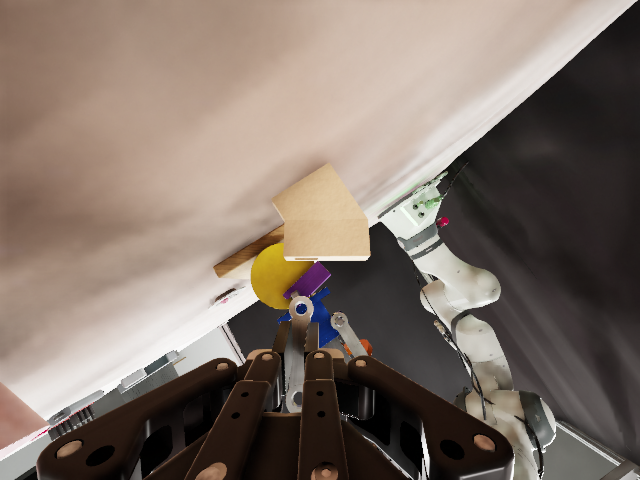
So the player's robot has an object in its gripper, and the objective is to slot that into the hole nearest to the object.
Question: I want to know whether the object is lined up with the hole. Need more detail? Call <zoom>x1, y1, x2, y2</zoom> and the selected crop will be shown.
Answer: <zoom>200, 200, 380, 380</zoom>
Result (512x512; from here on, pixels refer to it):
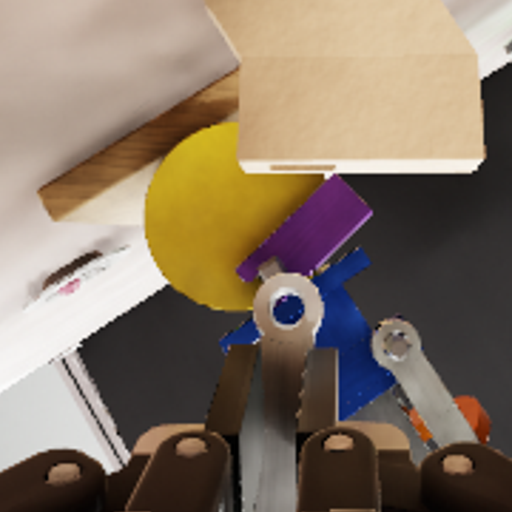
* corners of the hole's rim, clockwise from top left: (266, 164), (336, 164), (336, 170), (269, 170)
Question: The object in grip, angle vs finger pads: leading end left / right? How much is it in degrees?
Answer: 0.0°
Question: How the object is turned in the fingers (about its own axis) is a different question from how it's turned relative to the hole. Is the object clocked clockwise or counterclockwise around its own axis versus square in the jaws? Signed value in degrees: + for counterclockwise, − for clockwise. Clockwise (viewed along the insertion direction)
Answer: 0.3
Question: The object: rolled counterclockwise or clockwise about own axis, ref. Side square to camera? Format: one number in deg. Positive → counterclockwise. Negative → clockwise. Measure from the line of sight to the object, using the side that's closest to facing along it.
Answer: 3.9
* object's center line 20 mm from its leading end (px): (287, 363)
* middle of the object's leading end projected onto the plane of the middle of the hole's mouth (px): (290, 163)
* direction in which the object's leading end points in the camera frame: [0.00, -0.93, 0.35]
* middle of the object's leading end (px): (289, 274)
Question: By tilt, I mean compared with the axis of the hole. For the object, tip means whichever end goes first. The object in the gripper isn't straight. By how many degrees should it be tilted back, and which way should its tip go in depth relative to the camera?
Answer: 4.4°, tip toward the camera
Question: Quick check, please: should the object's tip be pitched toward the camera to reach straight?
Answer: Yes
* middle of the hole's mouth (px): (302, 167)
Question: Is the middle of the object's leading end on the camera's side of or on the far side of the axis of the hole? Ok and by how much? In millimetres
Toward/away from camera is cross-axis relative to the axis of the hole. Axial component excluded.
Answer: Hard to tell from this view: probably between 8.0 mm to the camera's side and 6.0 mm to the far side. I'd look again from closer, or from another side.
